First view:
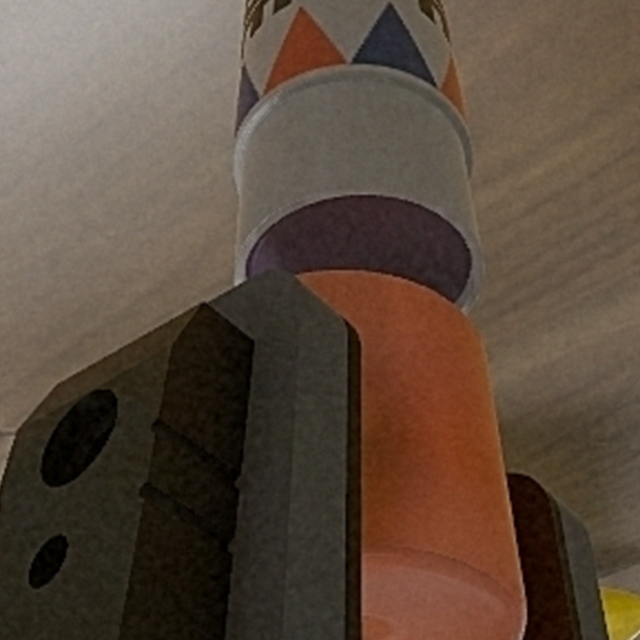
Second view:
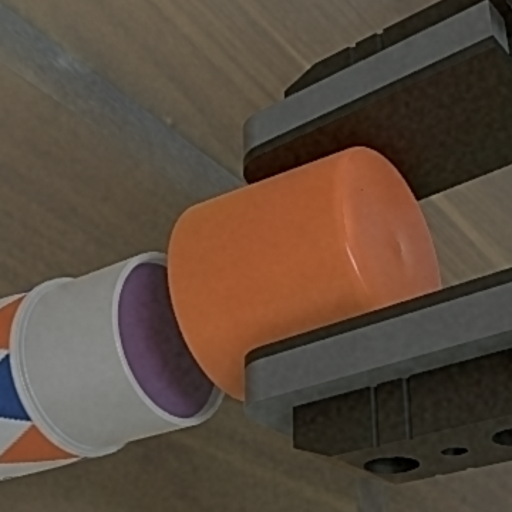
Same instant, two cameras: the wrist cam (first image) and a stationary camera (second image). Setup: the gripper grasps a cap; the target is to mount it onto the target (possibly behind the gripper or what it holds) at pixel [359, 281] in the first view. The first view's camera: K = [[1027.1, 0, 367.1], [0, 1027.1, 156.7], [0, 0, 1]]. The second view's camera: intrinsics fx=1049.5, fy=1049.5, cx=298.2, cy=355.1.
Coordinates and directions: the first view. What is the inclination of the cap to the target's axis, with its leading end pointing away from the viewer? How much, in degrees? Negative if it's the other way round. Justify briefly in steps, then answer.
Leading end at [337, 377]
10 mm back along its center line: [340, 471]
If it were straight, that would be at [340, 473]
The difference has a component of 2.3 px toward the viewer
At about 6.9 px/mm, that's 2.3 / 6.9 = 0.3 mm
Its tail end leans asin(0.3 / 10) = 2° that way, so its leading end points away from the viewer
Answer: 2
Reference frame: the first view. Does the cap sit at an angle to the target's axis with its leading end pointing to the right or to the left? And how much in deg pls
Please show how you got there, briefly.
Leading end at [337, 377]
10 mm back along its center line: [340, 471]
If it were straight, that would be at [340, 473]
The difference has a component of 0.8 px to the right
At about 12.06 px/mm, that's 0.8 / 12.06 = 0.1 mm
Its tail end leans asin(0.1 / 10) = 1° that way, so its leading end points to the left
Answer: Left, 1°
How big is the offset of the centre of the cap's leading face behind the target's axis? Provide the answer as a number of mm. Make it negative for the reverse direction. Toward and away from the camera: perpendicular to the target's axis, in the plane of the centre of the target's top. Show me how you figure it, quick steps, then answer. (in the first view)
The first view: leading end at [337, 377], target at [359, 281]
The second view: leading end at [231, 302], target at [175, 337]
Let g be the gap along the axis, d the offset away from the first view's camera, and s the offset to the right in the first view
s ≈ -2.5 mm
In the first view it looks 8.4 mm out along the axis: 0.73 g + 0.69 d + 0.01 s = 8.4
In the second view it looks 8.4 mm out along the axis: 0.8 g - 0.55 d + 0.24 s = 8.4
Solving: g = 11.4 mm, d = 0.2 mm
Answer: 0.2
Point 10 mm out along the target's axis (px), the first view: [364, 361]
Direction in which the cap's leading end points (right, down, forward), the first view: [-0.05, -0.61, 0.79]
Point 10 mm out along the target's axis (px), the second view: [232, 319]
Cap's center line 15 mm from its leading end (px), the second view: [328, 270]
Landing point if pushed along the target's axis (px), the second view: [165, 323]
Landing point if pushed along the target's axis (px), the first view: [334, 284]
